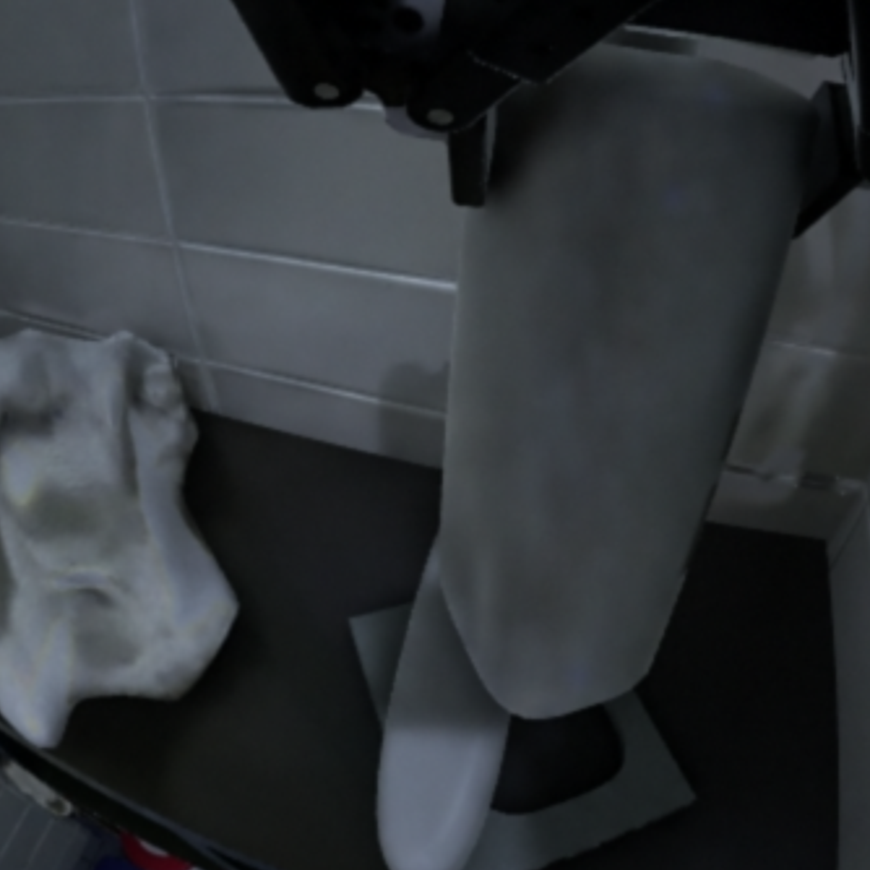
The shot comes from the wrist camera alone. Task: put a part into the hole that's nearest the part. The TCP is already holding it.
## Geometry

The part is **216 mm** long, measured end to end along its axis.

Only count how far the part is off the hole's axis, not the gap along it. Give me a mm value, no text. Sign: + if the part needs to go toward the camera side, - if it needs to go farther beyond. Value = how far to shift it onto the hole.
16
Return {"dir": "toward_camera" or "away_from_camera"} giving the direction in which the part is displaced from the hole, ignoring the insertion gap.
{"dir": "away_from_camera"}
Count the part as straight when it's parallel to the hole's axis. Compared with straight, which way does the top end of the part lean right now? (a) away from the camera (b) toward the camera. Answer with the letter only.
a
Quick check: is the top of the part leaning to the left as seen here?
No.
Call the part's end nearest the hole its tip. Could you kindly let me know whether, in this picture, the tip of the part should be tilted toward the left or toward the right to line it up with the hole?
The tip should be tilted toward the right.
